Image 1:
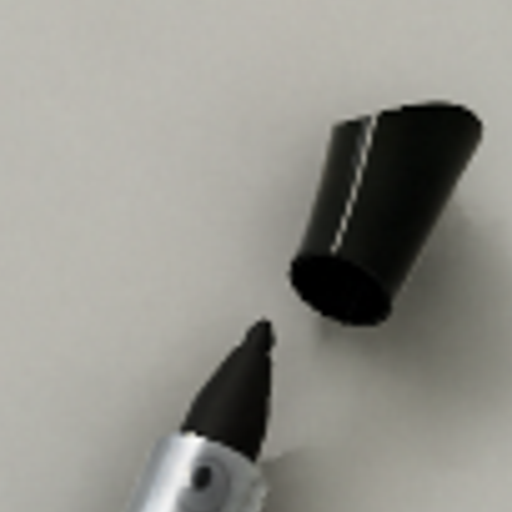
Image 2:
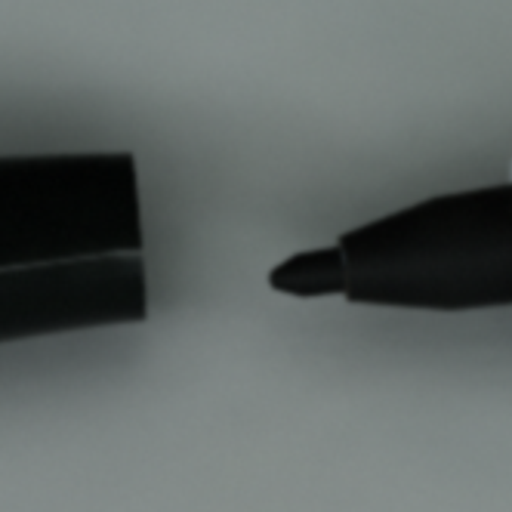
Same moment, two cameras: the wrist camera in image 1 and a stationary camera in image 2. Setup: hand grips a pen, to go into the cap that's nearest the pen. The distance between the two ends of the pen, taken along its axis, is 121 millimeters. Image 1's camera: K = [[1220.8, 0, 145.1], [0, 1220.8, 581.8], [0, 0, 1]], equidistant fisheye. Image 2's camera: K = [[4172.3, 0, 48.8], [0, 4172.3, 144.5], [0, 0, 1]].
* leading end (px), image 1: (267, 319)
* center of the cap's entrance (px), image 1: (340, 289)
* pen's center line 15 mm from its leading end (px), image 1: (231, 411)
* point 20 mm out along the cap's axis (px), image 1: (286, 399)
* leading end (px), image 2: (268, 280)
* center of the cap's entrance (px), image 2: (138, 236)
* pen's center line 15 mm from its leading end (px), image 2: (432, 256)
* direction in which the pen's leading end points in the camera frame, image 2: [-0.99, 0.14, -0.06]
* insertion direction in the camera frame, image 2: [-1.00, 0.08, -0.01]
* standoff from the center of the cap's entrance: 11.2 mm
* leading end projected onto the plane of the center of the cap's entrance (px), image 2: (144, 289)
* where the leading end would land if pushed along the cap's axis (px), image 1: (298, 260)
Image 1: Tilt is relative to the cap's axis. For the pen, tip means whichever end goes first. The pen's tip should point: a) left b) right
b
